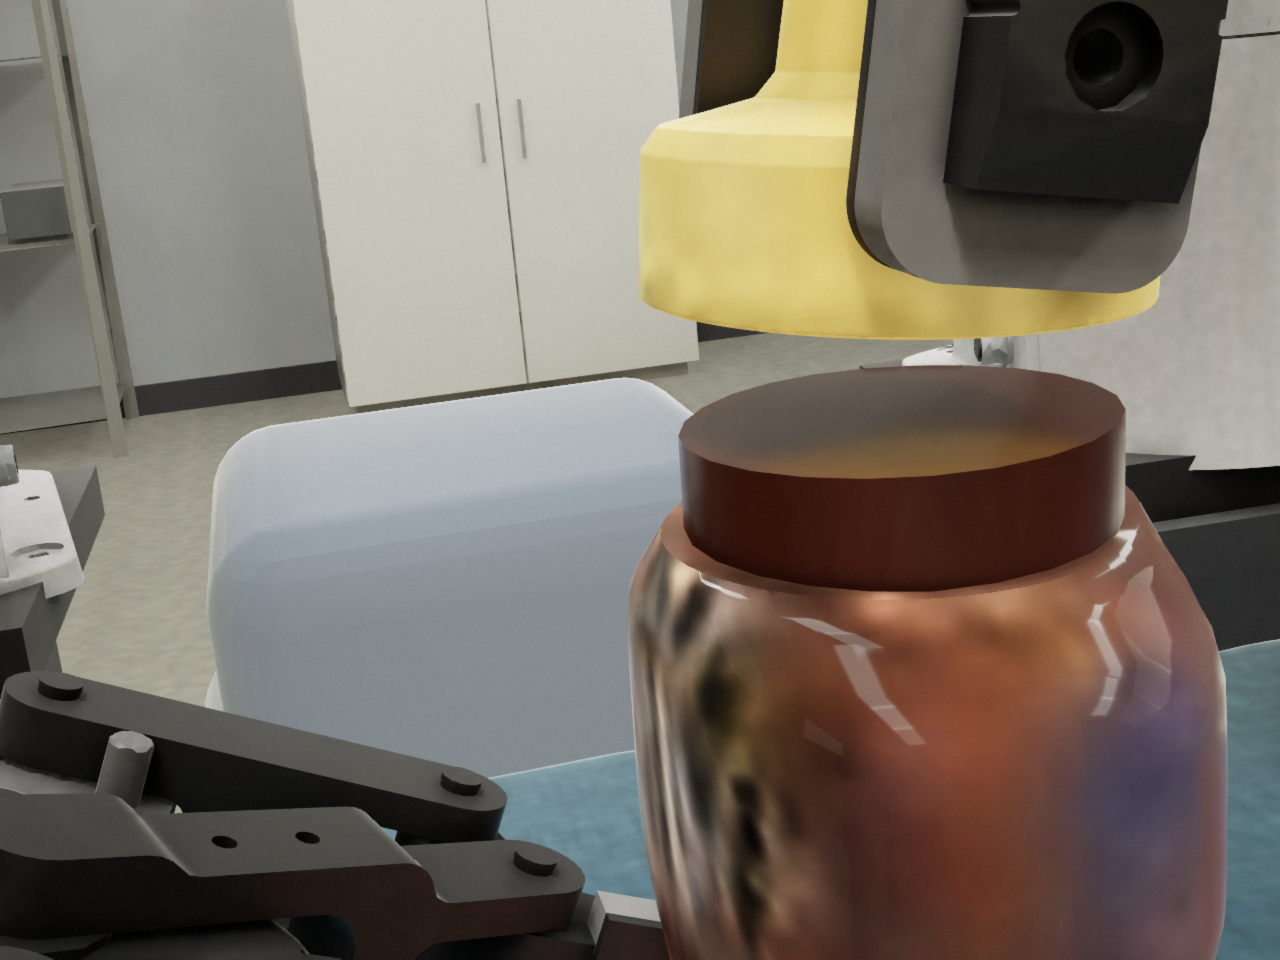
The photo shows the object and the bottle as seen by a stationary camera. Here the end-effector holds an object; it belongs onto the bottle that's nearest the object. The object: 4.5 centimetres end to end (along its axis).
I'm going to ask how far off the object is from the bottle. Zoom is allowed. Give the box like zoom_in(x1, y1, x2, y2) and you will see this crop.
zoom_in(570, 70, 1280, 780)
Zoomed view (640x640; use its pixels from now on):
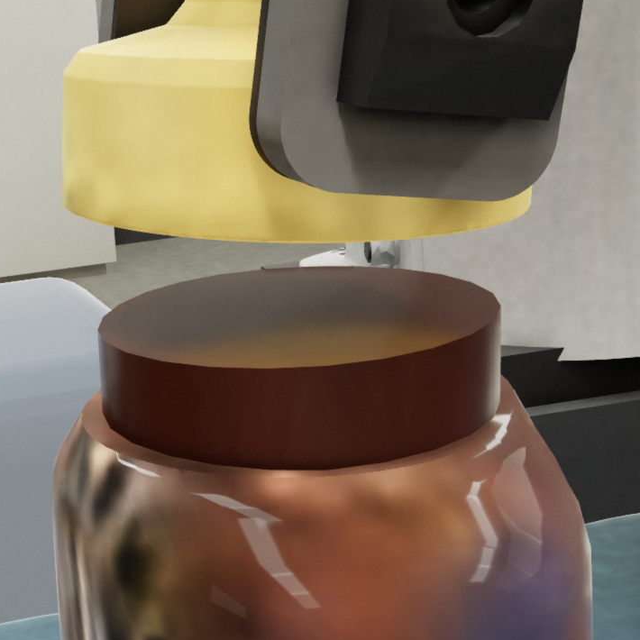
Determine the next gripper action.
Tilt the object's rear end 3° left, pivoting on its bottom. Then slide it straight on.
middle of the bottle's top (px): [293, 309]
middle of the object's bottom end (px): [290, 206]
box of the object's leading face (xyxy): [63, 172, 530, 249]
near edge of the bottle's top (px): [295, 362]
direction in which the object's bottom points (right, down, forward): [0.04, 0.96, 0.27]
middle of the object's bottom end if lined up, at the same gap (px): [288, 207]
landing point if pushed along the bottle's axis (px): [295, 307]
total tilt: 3°
